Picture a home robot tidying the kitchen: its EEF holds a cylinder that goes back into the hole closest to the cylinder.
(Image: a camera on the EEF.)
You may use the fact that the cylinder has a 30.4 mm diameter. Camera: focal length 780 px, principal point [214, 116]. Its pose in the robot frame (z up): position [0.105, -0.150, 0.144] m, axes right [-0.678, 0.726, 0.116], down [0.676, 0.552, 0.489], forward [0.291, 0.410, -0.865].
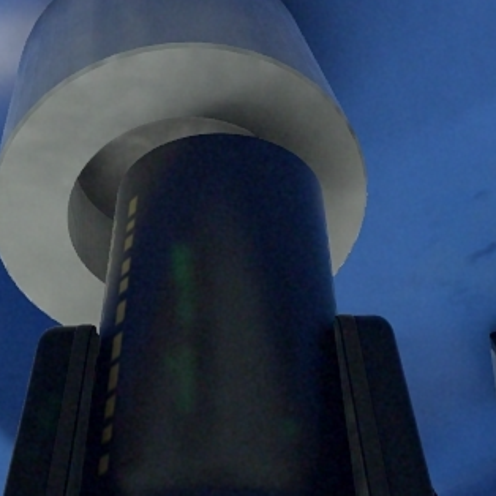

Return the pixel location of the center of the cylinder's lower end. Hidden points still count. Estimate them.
[220, 201]
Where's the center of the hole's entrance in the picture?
[183, 217]
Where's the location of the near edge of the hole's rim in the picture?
[165, 118]
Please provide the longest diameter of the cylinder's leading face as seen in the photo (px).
204
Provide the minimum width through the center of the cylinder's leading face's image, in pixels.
135
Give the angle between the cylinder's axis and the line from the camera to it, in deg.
49
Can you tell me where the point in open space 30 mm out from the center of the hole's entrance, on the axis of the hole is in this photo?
[203, 363]
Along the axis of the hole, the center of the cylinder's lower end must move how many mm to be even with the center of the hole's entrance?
4 mm
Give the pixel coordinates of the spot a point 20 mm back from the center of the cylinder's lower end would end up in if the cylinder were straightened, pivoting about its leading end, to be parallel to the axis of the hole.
[239, 294]
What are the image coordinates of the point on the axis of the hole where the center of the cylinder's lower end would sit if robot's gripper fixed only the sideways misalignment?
[186, 234]
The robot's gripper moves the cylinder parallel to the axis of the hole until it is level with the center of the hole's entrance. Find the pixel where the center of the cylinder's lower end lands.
[216, 185]
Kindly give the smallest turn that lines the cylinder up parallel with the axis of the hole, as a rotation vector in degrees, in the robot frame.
[4, -15, 0]
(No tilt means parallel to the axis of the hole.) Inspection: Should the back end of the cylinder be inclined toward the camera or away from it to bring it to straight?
The back end should be inclined 13° toward the camera.
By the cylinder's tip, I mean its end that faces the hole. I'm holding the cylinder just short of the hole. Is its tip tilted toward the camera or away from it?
Toward the camera.
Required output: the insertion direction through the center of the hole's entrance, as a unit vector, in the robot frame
[0.00, 0.00, -1.00]
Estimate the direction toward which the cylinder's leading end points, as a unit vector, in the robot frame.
[-0.25, -0.07, -0.96]
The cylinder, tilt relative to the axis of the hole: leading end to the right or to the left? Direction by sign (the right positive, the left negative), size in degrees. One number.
9
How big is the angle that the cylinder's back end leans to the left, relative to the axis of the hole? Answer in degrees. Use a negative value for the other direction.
9
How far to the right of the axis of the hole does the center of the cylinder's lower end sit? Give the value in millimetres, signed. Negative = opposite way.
6
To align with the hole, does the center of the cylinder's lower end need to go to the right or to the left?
left
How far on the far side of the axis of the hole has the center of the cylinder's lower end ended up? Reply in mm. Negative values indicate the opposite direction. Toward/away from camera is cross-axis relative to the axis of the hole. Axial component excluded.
-5
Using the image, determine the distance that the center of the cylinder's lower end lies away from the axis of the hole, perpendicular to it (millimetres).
8
